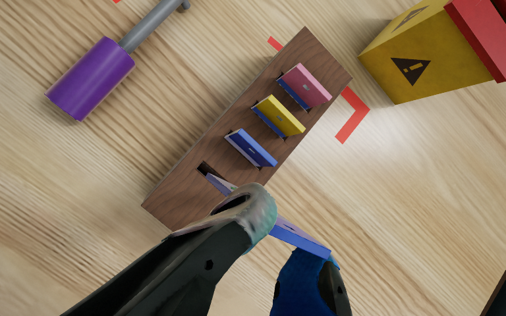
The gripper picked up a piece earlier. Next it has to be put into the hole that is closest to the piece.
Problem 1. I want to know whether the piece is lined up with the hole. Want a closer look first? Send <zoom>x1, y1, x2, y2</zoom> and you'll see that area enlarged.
<zoom>180, 110, 340, 270</zoom>
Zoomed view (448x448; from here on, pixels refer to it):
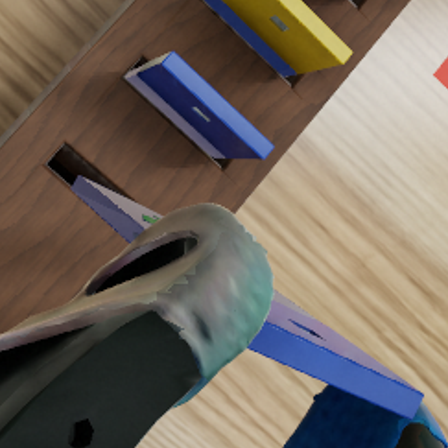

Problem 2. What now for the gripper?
Swing the piece's tail end 6° to the left and 10° toward the top of the picture, pivoting on its leading end. Twist it 15° clockwise, as seen from its tail end. Shift the piece 2.6 mm to the left and 1.4 mm toward the top of the picture. Then guide it straight in.

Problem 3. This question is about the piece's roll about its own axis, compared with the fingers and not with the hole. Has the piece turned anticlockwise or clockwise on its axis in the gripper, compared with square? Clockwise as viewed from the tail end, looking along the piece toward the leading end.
anticlockwise
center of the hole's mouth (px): (107, 199)
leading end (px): (132, 210)
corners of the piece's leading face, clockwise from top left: (78, 174), (191, 229), (184, 244), (70, 189)
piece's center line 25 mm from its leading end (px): (177, 245)
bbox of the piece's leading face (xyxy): [70, 174, 191, 244]
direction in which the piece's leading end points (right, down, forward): [-0.37, -0.15, 0.92]
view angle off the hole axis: 10°

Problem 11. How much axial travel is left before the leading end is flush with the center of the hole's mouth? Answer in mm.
Can't tell exactly when looking along the axis: about 7 to 26 mm. A side view would settle it.
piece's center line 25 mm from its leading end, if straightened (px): (163, 220)
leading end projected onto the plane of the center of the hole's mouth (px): (119, 206)
